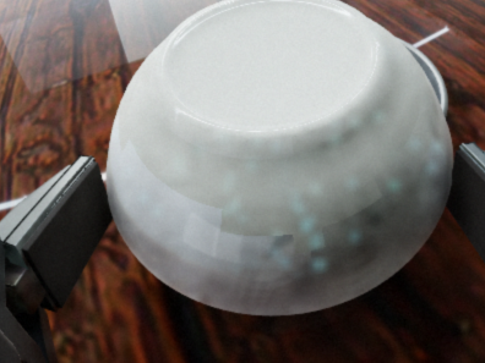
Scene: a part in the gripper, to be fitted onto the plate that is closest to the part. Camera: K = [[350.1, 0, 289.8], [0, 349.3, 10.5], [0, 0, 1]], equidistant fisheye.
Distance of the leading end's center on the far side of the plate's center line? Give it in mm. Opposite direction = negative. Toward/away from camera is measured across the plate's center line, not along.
-34.1
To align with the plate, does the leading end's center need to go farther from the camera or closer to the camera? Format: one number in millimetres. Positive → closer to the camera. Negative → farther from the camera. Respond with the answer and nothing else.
-34.1
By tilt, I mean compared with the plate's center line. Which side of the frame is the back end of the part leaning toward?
Left
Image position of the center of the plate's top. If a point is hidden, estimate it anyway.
[348, 81]
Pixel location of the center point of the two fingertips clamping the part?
[276, 164]
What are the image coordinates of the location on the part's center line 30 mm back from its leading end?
[269, 53]
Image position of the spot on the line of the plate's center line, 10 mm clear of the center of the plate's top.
[350, 61]
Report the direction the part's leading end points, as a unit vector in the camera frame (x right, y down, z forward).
[0.04, 0.85, 0.52]
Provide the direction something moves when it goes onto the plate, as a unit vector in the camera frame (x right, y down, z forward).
[0.01, 0.85, 0.53]
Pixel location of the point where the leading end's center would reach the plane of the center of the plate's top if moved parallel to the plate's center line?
[278, 154]
